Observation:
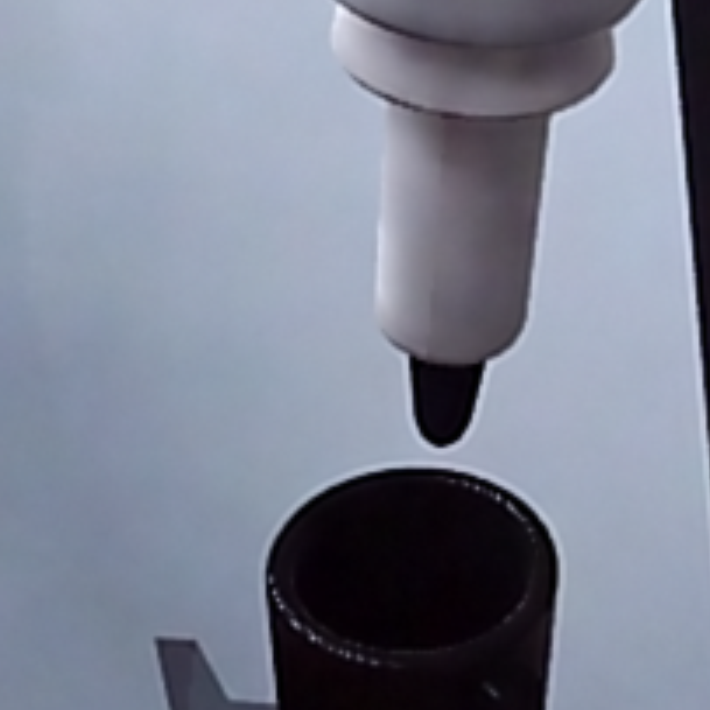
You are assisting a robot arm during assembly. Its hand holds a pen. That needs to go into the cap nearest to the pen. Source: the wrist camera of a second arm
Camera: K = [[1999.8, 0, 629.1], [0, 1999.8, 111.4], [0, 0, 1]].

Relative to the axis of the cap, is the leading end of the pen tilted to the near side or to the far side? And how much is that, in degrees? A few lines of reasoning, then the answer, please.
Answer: If it were straight, the pen would be seen about 50° from end-on
It's seen about 50° from end-on
Its back end leans 50 - 50 = 0°
=> 0°
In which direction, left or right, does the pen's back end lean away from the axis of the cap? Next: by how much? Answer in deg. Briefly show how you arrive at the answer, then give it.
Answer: Leading end at [440, 442]
20 mm back along its center line: [469, 99]
If it were straight, that would be at [446, 98]
The difference has a component of 23.4 px right
At about 22.06 px/mm, that's 23.4 / 22.06 = 1.1 mm
Its back end leans asin(1.1 / 20) = 3° that way, so its leading end points left
=> 3° right
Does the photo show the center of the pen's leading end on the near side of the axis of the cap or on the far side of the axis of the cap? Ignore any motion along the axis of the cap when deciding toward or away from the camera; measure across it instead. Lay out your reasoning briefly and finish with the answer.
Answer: Leading end at [440, 442], cap at [413, 559]
Gap along the axis ≈ 3.0 mm
Pushed straight in, it lands at [439, 488]
Its miss has a component of 71.1 px to the far side
Scale that way ≈ 13.6 px/mm
Offset = 71.1 / 13.6 = 5.2 mm
=> Far side
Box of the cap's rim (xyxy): [292, 480, 532, 647]
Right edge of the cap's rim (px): [533, 558]
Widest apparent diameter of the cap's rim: 240 px
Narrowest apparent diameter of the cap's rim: 166 px
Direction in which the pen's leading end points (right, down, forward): [-0.11, 0.86, 0.50]
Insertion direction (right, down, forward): [-0.06, 0.86, 0.50]
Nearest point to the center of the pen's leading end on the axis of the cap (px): [413, 512]
